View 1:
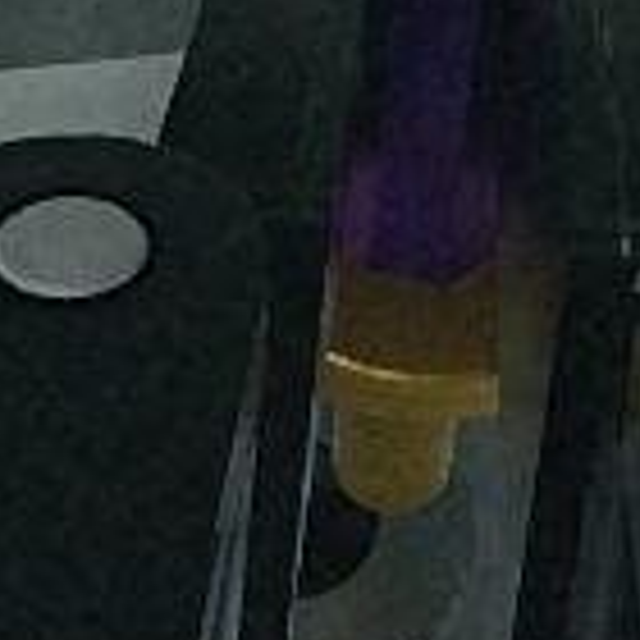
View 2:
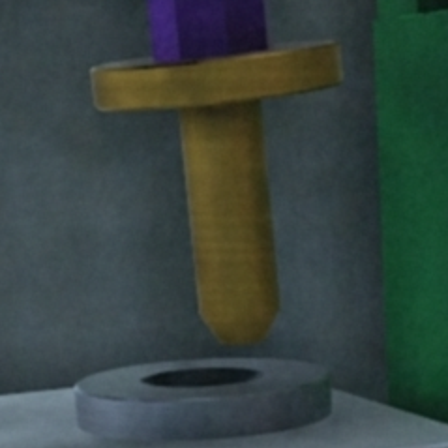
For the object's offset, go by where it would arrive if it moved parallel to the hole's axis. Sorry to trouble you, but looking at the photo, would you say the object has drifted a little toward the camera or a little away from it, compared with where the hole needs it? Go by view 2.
toward
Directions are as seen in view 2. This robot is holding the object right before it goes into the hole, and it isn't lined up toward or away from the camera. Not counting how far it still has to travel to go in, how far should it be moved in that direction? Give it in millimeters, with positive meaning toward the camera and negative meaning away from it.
-5.0 mm
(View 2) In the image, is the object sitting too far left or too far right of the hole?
Right
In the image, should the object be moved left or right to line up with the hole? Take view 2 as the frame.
Left
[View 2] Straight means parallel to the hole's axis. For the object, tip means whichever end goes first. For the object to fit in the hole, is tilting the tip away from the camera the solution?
No
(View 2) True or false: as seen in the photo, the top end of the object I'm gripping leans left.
True
